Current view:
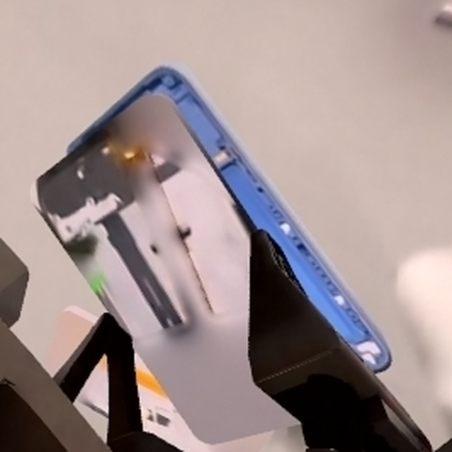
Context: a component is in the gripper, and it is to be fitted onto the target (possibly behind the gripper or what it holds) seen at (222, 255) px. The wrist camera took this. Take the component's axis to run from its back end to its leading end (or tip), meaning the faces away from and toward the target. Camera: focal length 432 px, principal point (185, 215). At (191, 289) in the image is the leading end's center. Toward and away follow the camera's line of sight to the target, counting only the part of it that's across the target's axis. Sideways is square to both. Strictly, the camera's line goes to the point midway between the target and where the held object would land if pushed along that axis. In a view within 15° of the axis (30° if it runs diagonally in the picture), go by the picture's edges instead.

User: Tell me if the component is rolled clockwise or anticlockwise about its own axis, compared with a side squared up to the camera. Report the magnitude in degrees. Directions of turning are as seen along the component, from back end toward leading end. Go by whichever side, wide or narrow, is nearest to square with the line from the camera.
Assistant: Clockwise, 34°
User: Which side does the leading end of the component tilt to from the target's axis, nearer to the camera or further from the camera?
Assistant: Further
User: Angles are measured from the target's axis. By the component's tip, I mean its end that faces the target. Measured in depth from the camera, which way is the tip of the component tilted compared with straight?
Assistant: Away from the camera
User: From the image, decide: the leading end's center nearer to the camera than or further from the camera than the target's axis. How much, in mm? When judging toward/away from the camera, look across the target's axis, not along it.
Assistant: Nearer, 1.4 mm
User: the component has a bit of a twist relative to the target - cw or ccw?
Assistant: cw
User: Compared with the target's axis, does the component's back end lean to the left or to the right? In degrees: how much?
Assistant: Right, 4°
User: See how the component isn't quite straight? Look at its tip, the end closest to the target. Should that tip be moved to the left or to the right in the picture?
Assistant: Right
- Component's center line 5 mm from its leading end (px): (189, 295)
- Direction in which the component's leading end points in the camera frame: [0.22, -0.31, 0.92]
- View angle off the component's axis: 31°
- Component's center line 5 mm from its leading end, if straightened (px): (187, 296)
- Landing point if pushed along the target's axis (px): (216, 249)
